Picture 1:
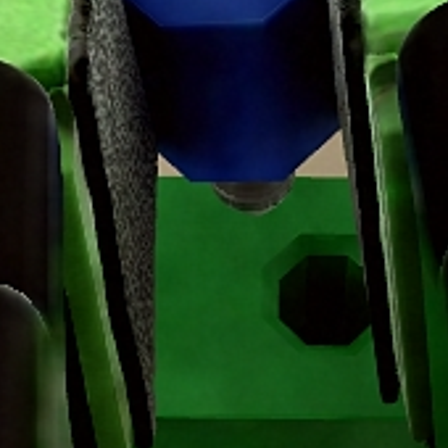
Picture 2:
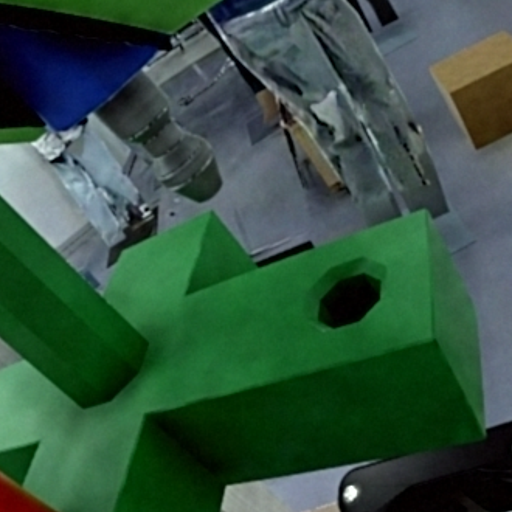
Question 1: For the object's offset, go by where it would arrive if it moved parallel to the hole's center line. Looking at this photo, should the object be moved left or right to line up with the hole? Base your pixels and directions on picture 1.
It should be moved right.
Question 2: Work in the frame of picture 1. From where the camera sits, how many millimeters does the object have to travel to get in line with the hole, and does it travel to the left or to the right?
6.3 mm, to the right
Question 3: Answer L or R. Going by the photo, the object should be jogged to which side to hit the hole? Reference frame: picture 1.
R
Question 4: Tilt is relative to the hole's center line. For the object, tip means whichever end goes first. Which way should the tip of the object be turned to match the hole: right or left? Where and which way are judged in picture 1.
Left
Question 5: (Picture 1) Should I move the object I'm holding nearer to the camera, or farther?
I should move it farther.
